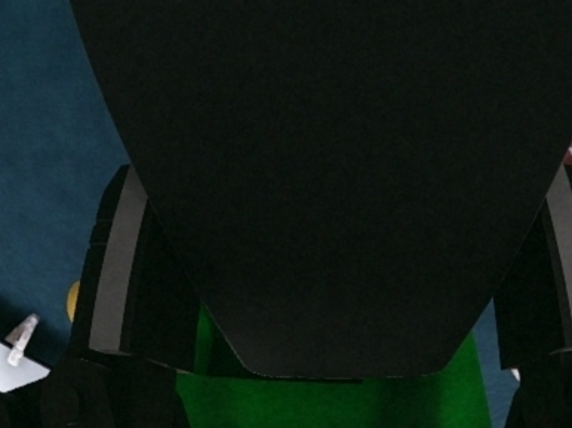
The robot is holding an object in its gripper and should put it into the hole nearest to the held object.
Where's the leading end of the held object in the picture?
[345, 340]

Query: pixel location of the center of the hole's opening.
[284, 342]

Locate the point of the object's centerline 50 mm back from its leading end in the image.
[345, 216]

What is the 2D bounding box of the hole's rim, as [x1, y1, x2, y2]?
[188, 302, 377, 384]

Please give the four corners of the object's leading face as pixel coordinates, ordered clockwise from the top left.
[271, 303], [419, 303], [427, 378], [264, 378]

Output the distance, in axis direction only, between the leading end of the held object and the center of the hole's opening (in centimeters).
0.83 cm

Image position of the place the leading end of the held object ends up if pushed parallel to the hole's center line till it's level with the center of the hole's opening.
[341, 353]

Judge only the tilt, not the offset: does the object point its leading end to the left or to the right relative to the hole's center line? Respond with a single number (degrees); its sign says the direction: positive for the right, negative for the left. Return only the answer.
8

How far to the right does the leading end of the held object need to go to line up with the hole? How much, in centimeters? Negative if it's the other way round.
-1.74

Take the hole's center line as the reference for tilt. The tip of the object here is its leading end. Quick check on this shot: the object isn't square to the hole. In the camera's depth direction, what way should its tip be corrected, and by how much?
Toward the camera, 5°

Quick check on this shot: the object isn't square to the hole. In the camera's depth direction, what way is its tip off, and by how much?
Away from the camera, 5°

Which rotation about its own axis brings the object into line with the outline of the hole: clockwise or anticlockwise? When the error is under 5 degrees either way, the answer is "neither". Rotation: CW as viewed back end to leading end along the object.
neither
